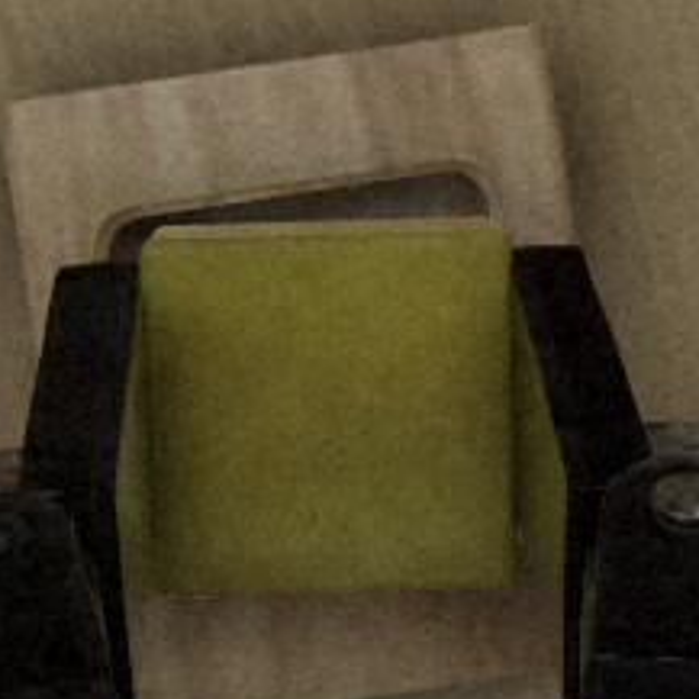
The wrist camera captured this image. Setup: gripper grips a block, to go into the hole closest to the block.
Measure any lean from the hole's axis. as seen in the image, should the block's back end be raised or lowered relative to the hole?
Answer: it should be raised.
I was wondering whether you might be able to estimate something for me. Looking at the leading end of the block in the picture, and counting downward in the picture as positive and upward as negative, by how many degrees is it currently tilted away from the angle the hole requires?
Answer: -8°
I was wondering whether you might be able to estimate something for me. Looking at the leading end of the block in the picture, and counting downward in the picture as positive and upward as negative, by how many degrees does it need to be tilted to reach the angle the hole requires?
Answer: +8°
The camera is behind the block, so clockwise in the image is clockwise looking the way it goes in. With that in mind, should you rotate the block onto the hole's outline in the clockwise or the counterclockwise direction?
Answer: Rotate it in the counterclockwise direction.
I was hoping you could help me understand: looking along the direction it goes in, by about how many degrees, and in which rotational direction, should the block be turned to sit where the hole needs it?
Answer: 7° counterclockwise
